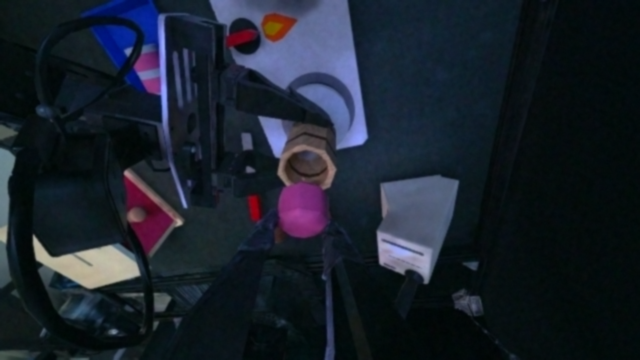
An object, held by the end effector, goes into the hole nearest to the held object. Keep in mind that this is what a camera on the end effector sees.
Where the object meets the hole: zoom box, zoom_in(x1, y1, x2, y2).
zoom_in(240, 120, 400, 280)
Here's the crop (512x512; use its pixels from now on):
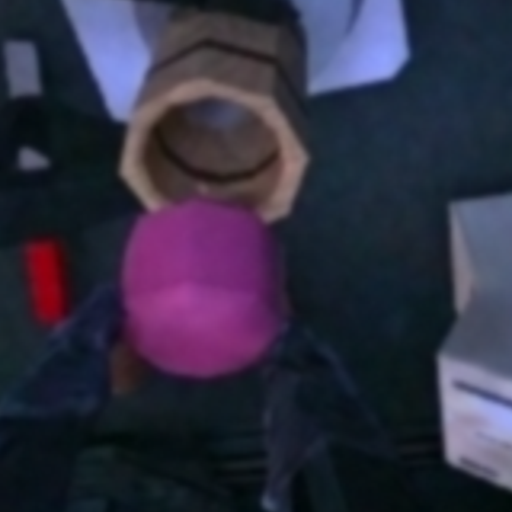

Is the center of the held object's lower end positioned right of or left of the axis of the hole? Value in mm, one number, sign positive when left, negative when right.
-0.9

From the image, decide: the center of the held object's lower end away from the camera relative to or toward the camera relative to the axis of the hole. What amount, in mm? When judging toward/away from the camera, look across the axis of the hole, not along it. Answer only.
toward, 9.8 mm

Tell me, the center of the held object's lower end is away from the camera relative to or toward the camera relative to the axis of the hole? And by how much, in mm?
toward, 9.8 mm

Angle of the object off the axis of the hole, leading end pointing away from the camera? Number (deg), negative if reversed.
-15

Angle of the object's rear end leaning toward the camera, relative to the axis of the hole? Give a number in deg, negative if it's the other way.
-15

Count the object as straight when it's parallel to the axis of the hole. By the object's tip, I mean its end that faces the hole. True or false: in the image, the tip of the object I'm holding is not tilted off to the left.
False
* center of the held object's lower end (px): (206, 229)
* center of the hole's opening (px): (213, 164)
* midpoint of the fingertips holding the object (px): (197, 302)
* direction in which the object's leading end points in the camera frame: [0.01, -0.78, 0.63]
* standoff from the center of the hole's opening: 36.4 mm
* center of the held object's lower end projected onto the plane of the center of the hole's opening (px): (223, 130)
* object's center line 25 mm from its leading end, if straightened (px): (188, 327)
